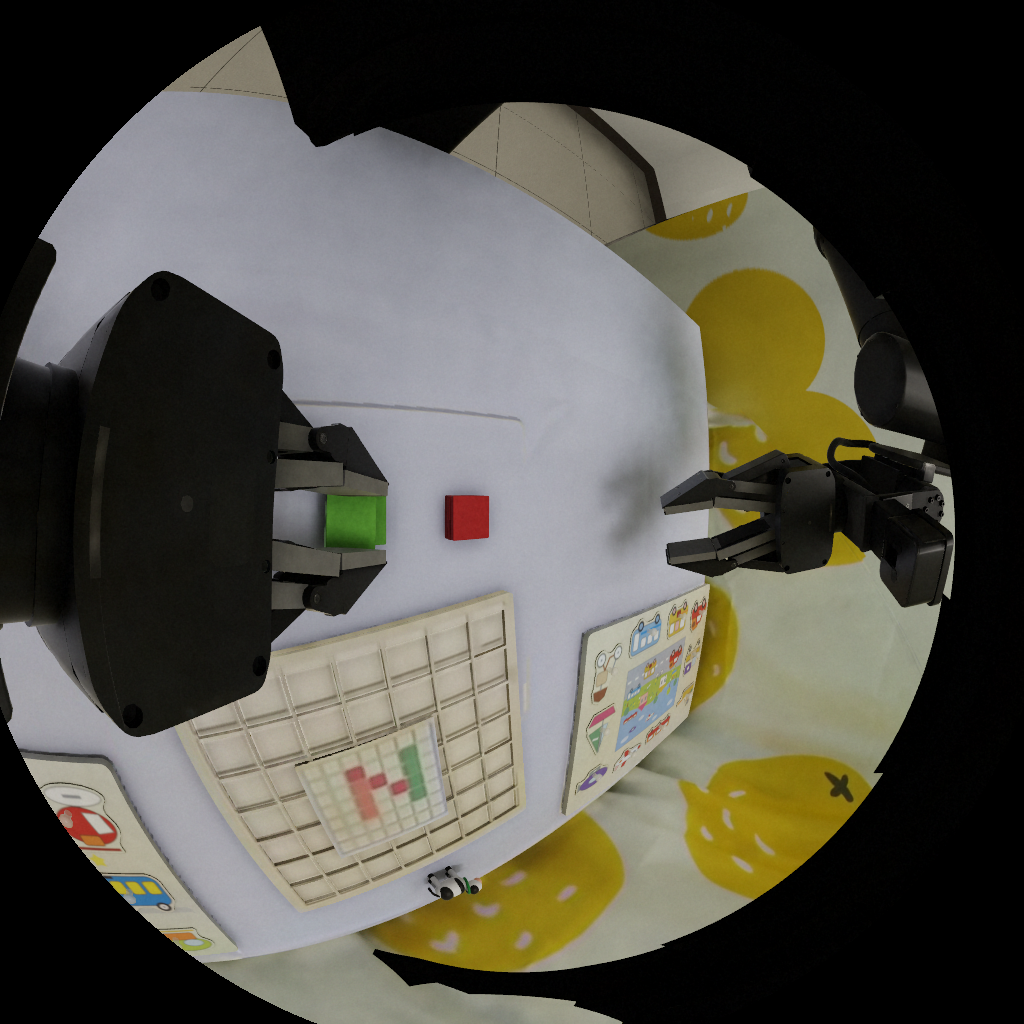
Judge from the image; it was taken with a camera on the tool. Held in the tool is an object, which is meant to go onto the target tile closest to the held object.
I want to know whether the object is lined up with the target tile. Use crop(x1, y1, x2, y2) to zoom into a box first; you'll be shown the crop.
crop(280, 420, 440, 580)
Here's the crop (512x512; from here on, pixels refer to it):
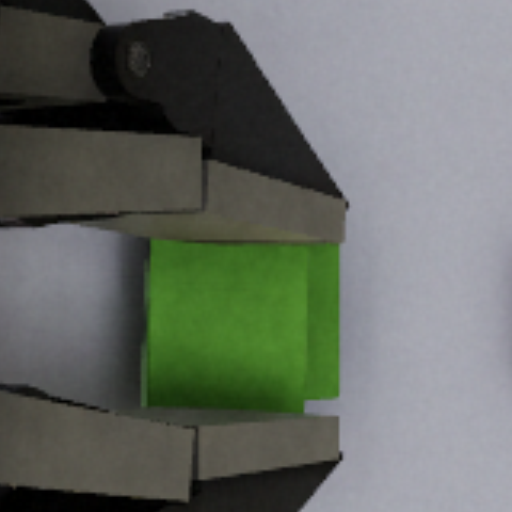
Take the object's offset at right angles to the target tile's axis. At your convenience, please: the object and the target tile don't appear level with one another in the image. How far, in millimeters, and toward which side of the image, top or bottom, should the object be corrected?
Toward the top, 2.4 mm
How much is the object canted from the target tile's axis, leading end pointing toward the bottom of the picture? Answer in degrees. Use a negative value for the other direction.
+5
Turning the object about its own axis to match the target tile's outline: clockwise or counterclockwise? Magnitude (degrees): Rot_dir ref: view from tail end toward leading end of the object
4 degrees counterclockwise
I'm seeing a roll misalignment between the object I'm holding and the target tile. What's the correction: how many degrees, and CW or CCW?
4° CCW
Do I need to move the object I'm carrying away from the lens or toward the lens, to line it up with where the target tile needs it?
I need to move it away from the lens.
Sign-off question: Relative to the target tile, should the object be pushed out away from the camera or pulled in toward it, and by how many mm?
Out away from the camera, 8.2 mm
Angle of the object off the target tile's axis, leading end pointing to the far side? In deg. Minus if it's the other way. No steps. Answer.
-4
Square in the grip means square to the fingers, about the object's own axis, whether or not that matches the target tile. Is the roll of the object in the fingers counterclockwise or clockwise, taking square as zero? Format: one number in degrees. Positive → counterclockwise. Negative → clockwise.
0
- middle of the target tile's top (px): (265,320)
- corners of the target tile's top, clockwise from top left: (185,236), (341,237), (341,399), (187,408)
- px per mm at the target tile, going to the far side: 6.0
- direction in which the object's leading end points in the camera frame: [-0.72, 0.03, 0.70]
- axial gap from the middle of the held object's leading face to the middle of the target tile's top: 5.5 mm
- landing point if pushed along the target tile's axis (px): (213,324)
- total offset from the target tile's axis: 8.6 mm
